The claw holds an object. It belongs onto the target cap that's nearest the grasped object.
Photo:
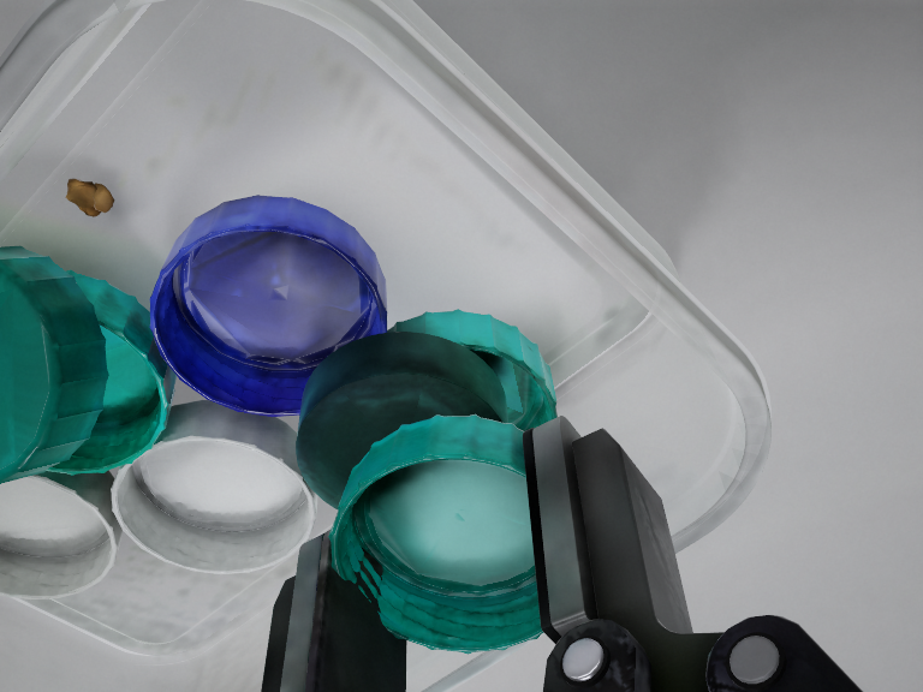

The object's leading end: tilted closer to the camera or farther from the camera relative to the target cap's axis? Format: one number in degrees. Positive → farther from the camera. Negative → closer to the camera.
8
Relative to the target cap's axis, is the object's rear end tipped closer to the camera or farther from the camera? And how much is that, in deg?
8° closer
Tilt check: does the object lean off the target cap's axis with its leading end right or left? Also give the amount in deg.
6° right
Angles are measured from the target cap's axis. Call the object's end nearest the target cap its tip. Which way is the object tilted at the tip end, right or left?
Right
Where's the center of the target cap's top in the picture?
(403, 455)
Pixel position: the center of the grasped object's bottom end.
(464, 510)
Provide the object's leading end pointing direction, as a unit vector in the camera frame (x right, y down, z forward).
[0.08, -0.49, 0.87]
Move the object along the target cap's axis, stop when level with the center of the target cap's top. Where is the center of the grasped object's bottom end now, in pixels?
(462, 454)
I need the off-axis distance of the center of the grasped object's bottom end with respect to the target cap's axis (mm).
10.4
